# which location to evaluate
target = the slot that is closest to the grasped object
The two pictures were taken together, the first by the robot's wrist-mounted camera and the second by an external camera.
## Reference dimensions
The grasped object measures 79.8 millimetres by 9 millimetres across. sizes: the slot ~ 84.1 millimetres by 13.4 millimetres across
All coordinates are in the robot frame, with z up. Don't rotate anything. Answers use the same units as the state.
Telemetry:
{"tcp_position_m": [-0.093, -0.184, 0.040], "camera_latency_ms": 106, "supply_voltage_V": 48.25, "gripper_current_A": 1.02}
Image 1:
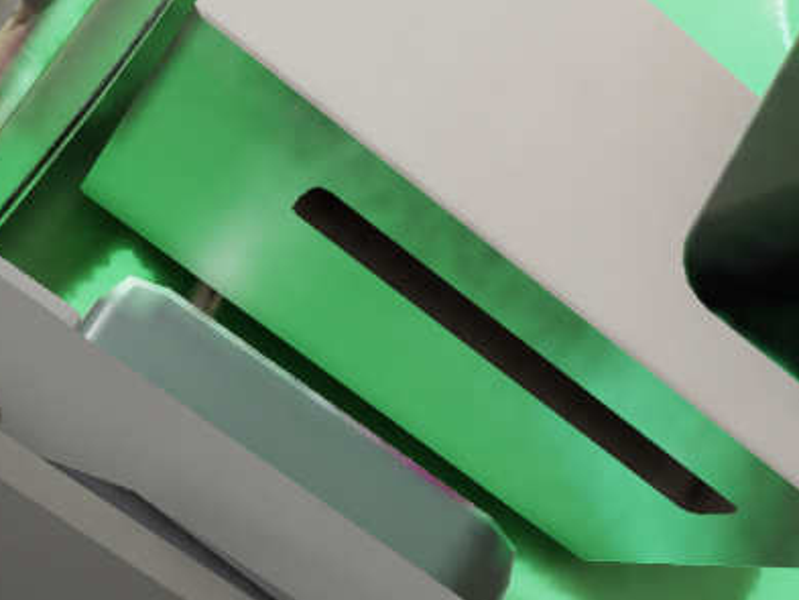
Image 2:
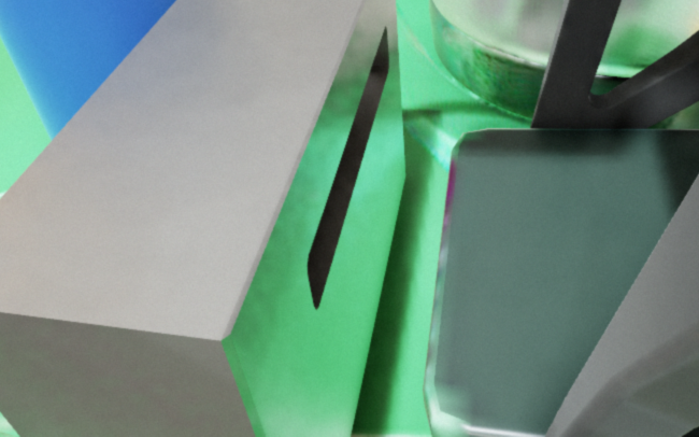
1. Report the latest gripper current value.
1.02 A
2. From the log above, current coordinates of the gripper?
[-0.093, -0.184, 0.040]
